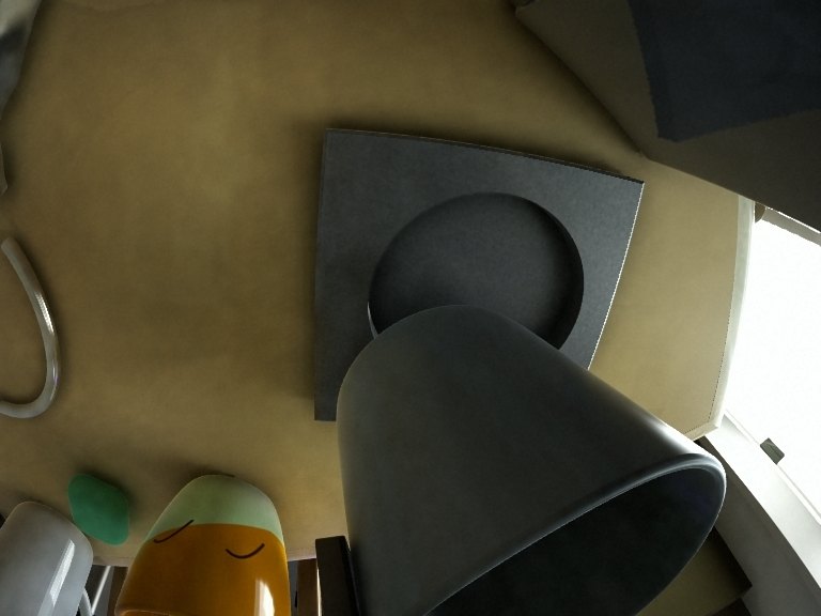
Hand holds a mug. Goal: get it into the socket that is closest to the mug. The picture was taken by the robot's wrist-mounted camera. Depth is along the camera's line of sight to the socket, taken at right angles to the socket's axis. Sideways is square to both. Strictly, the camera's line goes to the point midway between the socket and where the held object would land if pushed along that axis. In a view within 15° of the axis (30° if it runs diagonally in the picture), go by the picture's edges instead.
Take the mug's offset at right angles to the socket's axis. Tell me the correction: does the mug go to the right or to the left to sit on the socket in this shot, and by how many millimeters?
To the right, 27 millimeters

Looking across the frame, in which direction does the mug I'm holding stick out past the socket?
To the left.

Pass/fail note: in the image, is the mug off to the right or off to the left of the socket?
Off to the left

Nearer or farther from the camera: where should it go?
nearer

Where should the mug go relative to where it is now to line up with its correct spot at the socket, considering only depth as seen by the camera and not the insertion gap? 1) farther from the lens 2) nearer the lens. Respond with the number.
2

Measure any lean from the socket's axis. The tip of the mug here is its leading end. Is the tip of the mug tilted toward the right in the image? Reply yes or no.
no
